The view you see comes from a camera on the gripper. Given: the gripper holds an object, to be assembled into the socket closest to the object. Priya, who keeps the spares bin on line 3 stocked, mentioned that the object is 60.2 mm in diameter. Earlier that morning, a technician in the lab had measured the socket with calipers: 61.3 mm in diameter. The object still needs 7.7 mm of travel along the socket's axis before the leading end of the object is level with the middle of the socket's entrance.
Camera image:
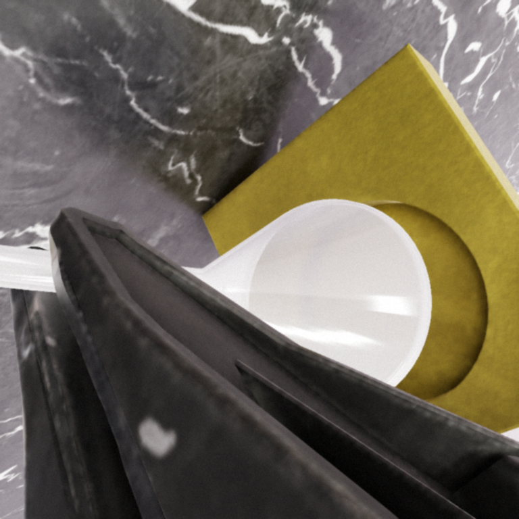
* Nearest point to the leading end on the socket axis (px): (365, 307)

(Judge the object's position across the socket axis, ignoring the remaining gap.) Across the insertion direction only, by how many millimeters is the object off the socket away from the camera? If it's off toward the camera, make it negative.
+10.9 mm

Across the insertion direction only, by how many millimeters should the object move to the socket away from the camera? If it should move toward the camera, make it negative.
-10.9 mm
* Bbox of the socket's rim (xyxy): [287, 200, 487, 411]

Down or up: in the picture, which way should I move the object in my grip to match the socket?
down

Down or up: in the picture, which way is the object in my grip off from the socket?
up

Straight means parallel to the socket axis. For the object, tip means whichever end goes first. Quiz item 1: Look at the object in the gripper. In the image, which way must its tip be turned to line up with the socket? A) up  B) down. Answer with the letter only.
A

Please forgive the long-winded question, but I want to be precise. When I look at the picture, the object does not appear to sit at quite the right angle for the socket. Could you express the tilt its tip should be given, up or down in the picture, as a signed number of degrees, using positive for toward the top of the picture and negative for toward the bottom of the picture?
+8°
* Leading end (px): (328, 302)
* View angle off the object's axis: 28°
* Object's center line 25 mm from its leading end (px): (282, 297)
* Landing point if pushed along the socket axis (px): (340, 300)
